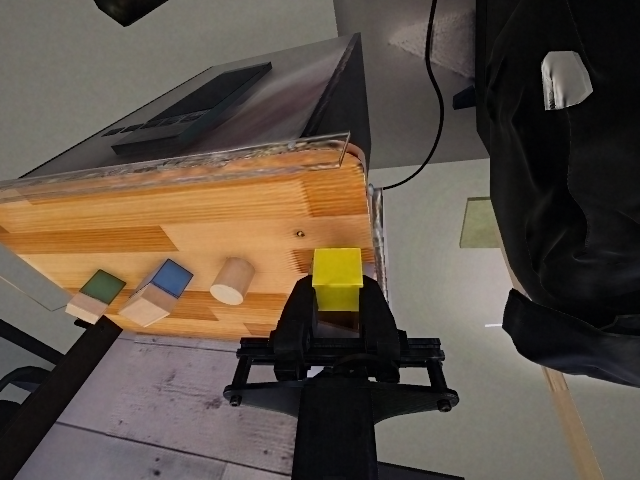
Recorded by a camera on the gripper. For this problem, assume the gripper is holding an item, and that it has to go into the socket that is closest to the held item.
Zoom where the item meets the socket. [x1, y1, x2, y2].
[270, 240, 390, 360]
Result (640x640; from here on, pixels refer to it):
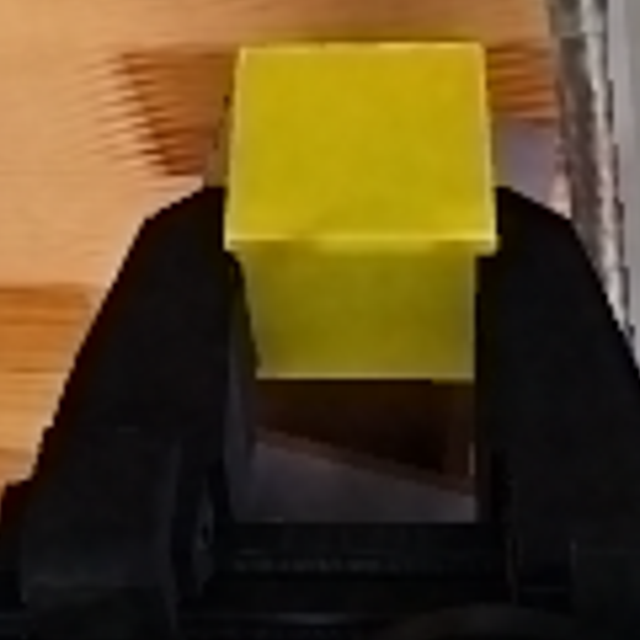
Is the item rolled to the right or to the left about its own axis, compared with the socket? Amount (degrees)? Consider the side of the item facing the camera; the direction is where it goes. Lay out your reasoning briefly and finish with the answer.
Across its leading end, its midline runs from (249, 280) to (482, 279)
Matched to the socket, that would run from (251, 267) to (482, 293)
So it's rolled about 8° to the right
Answer: right, 8°
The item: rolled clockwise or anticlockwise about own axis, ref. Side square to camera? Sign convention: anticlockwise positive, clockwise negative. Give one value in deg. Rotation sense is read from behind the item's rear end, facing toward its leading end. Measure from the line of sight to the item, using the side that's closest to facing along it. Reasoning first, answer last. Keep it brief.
Across its leading end, its midline runs from (249, 280) to (482, 279)
Square to the camera, that would run from (249, 285) to (481, 275)
So it's rolled about 3° clockwise
Answer: -3
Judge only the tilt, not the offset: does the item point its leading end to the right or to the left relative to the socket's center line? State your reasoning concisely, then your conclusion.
Leading end at (365, 280)
20 mm back along its center line: (359, 181)
If it were straight, that would be at (399, 185)
The difference has a component of 38.7 px to the left
At about 8.65 px/mm, that's 38.7 / 8.65 = 4.5 mm
Its rear end leans asin(4.5 / 20) = 13° that way, so its leading end points to the right
Answer: right
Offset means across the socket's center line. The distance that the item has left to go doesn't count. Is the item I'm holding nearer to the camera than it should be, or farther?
It's farther than it should be.
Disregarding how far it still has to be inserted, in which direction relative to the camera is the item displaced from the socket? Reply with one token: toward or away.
away
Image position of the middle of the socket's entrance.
(354, 327)
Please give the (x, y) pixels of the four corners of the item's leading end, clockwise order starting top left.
(255, 187), (476, 184), (489, 385), (242, 385)
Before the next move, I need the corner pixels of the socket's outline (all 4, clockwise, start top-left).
(253, 193), (491, 252), (468, 480), (200, 413)
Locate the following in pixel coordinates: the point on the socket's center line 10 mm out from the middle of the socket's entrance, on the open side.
(370, 284)
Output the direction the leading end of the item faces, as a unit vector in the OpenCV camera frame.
[0.08, 0.71, 0.70]
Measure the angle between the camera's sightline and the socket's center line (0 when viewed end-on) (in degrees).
33°
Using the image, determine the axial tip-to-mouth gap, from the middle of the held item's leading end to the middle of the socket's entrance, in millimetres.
4.8 mm
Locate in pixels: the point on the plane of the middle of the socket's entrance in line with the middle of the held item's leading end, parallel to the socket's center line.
(357, 300)
